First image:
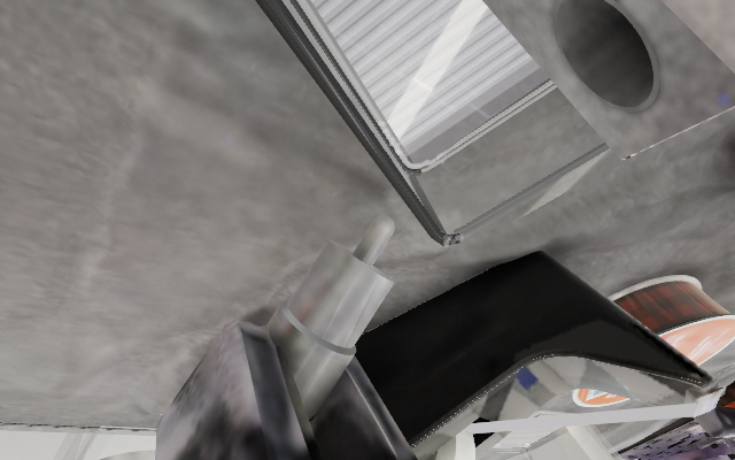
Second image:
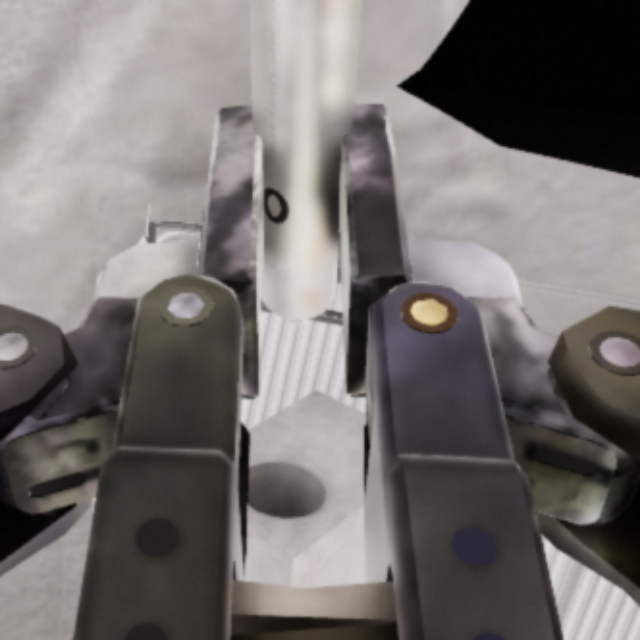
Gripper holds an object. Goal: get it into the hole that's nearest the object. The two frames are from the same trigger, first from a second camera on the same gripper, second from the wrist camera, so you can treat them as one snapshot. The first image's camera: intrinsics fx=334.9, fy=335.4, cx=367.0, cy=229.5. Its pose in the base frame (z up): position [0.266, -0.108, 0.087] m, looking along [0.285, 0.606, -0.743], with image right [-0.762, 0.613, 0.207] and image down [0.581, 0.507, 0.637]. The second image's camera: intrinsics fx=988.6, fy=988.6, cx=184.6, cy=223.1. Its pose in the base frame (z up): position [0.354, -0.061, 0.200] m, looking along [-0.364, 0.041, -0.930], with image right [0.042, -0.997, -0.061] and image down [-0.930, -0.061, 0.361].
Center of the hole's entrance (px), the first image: [599, 54]
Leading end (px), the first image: [389, 217]
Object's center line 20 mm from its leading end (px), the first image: [320, 323]
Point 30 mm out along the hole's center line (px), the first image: [413, 193]
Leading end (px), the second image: [296, 320]
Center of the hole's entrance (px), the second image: [281, 489]
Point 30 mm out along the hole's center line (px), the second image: [297, 346]
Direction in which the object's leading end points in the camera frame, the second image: [0.07, 0.68, 0.73]
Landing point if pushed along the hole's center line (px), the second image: [277, 490]
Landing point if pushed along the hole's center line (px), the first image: [603, 59]
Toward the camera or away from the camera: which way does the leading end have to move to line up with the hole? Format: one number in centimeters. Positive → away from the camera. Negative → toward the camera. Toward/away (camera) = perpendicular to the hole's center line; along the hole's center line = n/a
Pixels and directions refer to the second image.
0.06
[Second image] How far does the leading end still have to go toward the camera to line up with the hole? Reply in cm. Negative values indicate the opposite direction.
-0.06
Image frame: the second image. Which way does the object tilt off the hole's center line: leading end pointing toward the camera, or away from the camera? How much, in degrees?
Away, 26.7°
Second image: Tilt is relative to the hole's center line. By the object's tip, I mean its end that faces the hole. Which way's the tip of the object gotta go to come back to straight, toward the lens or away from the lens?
Toward
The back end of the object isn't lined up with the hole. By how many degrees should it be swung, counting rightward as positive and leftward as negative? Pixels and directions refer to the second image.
+2.7°
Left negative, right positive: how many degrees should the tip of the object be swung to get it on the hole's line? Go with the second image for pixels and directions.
-2.7°
